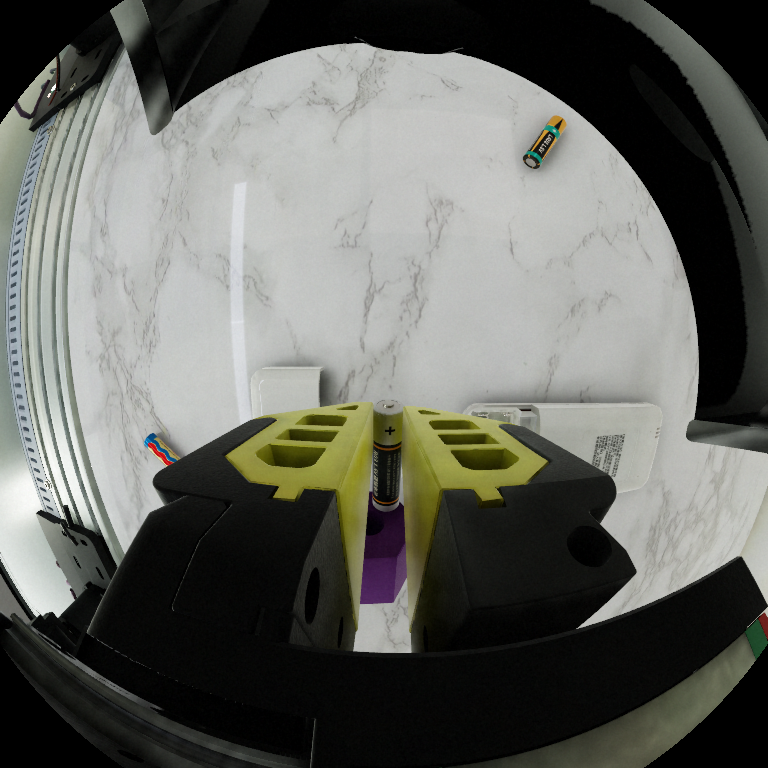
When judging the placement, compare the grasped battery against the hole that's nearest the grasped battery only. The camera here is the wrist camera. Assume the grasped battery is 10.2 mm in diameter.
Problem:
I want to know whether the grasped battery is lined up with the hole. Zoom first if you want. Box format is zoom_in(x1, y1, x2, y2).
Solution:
zoom_in(290, 430, 450, 590)
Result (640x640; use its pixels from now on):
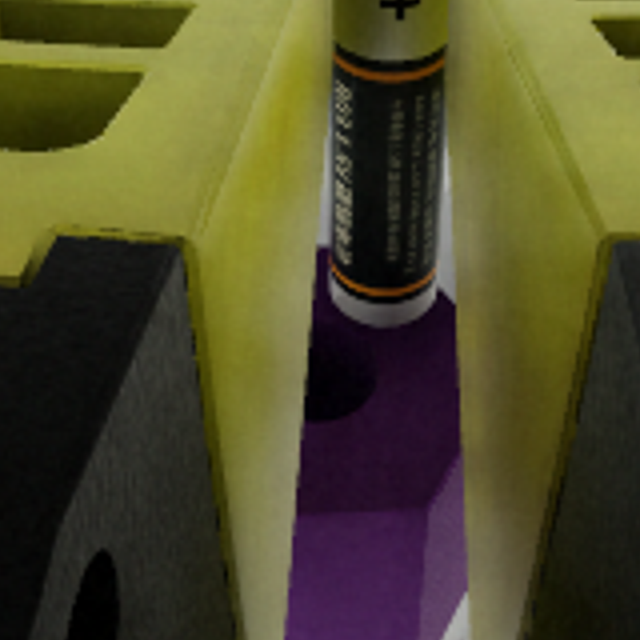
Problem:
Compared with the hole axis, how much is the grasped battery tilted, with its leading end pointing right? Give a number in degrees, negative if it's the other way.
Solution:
-1
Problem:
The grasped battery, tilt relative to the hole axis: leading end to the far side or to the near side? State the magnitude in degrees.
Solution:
near side, 5°
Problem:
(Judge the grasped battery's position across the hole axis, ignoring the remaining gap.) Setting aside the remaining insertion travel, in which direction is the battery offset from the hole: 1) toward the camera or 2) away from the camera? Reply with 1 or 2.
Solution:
2
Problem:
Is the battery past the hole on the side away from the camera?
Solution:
Yes
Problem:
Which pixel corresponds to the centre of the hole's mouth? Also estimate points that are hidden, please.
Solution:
x=316, y=370
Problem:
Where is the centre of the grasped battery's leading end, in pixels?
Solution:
x=383, y=292
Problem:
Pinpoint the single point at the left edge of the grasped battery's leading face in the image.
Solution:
x=330, y=292
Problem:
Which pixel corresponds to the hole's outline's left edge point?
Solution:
x=253, y=370
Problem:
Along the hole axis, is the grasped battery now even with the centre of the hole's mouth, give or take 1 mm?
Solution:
yes
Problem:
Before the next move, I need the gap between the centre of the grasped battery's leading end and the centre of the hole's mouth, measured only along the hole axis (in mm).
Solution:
0.8 mm
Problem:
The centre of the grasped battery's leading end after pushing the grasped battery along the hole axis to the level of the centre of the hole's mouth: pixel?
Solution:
x=383, y=296
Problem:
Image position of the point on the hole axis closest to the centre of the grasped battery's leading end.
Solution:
x=316, y=366
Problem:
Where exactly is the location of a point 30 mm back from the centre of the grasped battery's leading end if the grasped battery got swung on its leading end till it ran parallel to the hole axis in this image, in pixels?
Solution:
x=385, y=66
